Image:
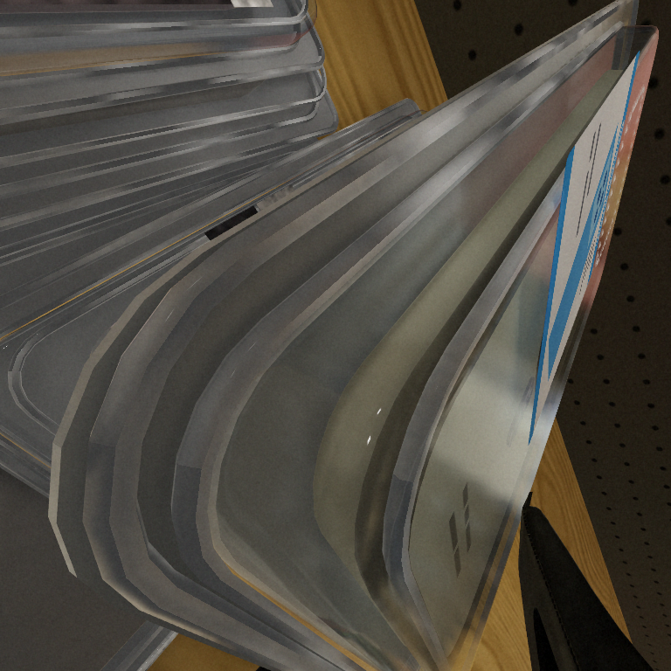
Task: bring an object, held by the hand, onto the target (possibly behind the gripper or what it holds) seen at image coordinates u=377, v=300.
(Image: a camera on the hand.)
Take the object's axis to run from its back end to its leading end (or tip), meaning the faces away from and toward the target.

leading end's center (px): [543, 259]
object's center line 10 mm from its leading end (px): [579, 265]
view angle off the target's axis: 45°
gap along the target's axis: 60.3 mm
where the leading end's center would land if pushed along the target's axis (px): [390, 286]
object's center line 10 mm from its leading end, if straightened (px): [578, 253]
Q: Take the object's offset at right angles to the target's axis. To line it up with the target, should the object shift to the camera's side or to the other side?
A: the camera's side
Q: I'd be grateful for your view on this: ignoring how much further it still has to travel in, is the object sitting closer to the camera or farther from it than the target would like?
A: farther
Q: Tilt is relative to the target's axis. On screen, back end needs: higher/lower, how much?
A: Higher, 20°
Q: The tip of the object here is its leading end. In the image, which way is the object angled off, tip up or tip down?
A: Tip up
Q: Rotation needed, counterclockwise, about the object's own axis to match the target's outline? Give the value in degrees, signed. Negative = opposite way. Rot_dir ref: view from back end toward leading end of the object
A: -1
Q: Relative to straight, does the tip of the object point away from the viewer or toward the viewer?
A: toward
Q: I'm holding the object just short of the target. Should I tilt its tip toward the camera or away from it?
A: Away from the camera.
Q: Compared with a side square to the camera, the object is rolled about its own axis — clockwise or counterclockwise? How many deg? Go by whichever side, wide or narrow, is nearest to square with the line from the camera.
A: 33° counterclockwise
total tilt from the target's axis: 22°
